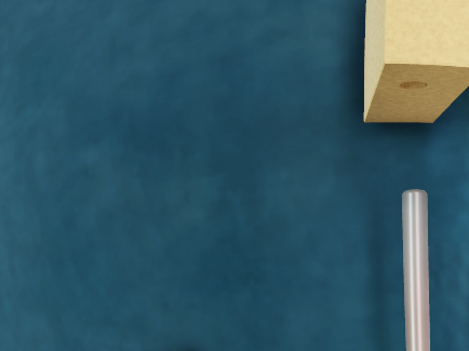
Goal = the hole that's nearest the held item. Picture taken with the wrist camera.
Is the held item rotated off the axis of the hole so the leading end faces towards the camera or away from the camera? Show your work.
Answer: If it were straight, the held item would be seen about 84° from end-on
It's seen about 78° from end-on
Its tail end leans 84 - 78 = 6° towards the camera, so its leading end points away from the camera
Answer: Away
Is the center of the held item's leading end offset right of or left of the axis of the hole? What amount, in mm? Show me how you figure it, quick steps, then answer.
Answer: Leading end at (414, 191), hole at (413, 85)
Gap along the axis ≈ 27.5 mm
Pushed straight in, it lands at (414, 83)
Its miss has a component of 0.9 px right
Scale that way ≈ 4.25 px/mm
Offset = 0.9 / 4.25 = 0.2 mm
Answer: Right, 0.2 mm
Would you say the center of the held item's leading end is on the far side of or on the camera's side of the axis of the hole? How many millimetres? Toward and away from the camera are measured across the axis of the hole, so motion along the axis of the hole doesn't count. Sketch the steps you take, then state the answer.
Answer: Leading end at (414, 191), hole at (413, 85)
Gap along the axis ≈ 27.5 mm
Pushed straight in, it lands at (414, 83)
Its miss has a component of 2.1 px towards the camera
Scale that way ≈ 1.2 px/mm
Offset = 2.1 / 1.2 = 1.8 mm
Answer: Camera's side, 1.8 mm
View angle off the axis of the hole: 72 deg
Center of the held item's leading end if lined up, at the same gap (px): (413, 191)
